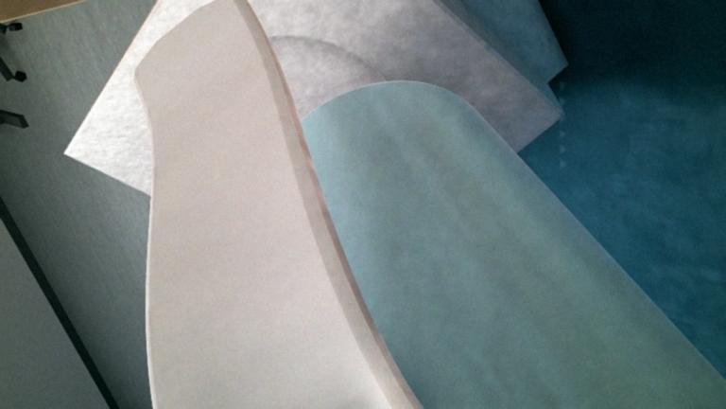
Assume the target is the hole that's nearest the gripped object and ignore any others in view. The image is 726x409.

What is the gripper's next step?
Swing the gripped object's back end 10° left, pivoting on its leading end. Move the gripped object 26 mm left and 5 mm away from the camera. Then slide it straight in.
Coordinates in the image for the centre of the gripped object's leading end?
(381, 181)
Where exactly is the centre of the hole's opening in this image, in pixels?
(294, 138)
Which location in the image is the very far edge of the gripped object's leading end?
(378, 260)
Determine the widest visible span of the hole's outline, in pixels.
223 px
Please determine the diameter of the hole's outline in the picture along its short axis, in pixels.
181 px
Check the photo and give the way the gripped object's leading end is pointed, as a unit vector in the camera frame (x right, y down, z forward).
[-0.22, -0.64, 0.74]
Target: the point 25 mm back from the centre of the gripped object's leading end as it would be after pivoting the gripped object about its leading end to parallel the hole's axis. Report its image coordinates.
(389, 246)
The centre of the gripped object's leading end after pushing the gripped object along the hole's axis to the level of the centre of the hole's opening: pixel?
(374, 124)
